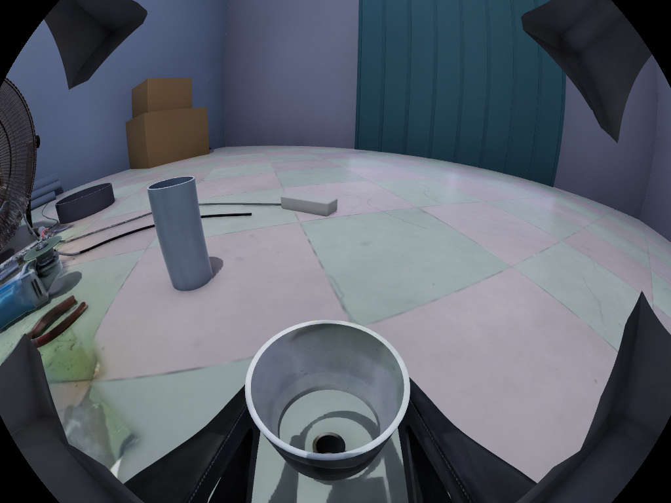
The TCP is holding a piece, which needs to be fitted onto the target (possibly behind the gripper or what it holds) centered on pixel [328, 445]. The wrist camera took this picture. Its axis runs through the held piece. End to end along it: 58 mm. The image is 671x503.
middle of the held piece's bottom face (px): (329, 431)
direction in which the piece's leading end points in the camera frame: [-0.01, 0.84, 0.54]
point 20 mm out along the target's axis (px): (329, 433)
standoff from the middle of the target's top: 16 mm
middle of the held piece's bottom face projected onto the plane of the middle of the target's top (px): (328, 441)
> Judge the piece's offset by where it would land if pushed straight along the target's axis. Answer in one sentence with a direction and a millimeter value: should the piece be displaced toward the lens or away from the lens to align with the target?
It should be displaced 3 mm toward the lens.
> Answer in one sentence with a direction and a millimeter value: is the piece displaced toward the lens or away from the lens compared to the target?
It is displaced 3 mm away from the lens.
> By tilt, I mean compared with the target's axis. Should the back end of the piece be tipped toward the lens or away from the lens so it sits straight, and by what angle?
Away from the lens, 5°
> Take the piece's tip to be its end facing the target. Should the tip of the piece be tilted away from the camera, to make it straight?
No
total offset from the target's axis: 3 mm
